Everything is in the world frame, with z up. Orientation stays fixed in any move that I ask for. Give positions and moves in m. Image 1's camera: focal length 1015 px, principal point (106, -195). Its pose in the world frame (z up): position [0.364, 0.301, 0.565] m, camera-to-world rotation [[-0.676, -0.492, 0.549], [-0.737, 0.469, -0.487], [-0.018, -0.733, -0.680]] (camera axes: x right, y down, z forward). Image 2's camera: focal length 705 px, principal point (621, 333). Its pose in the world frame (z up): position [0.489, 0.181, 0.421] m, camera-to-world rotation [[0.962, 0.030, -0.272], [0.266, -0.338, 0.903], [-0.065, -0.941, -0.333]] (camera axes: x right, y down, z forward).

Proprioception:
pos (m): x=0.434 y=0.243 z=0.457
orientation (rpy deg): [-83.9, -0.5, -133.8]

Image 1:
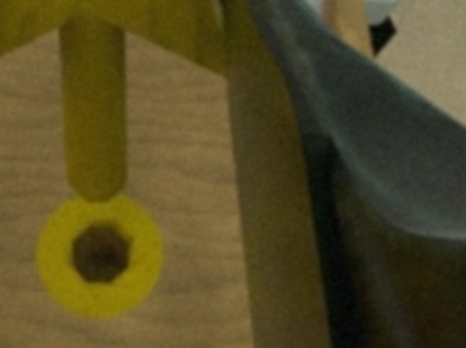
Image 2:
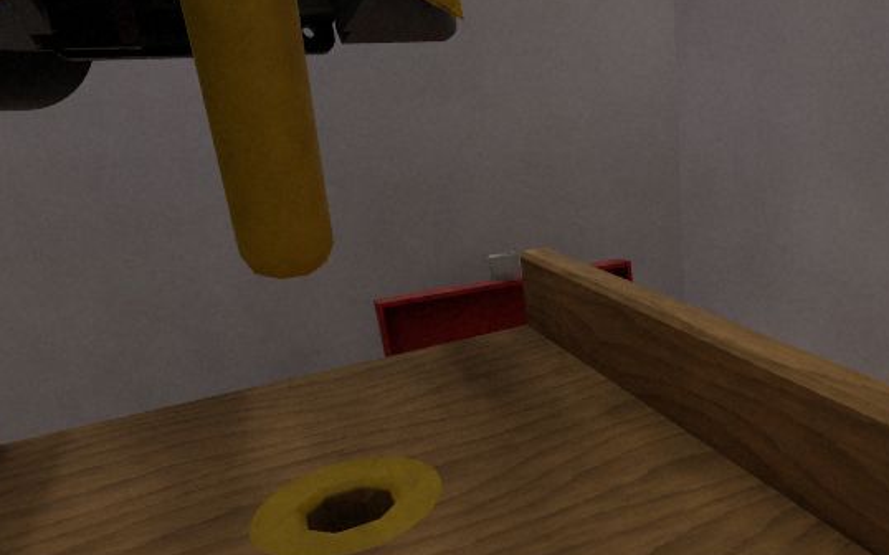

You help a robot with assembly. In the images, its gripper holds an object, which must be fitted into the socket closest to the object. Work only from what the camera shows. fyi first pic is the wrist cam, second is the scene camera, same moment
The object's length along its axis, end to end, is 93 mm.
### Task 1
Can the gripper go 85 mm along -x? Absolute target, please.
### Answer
x=0.349 y=0.243 z=0.457
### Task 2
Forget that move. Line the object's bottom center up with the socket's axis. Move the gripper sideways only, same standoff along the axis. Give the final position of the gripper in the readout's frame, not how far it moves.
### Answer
x=0.436 y=0.241 z=0.457
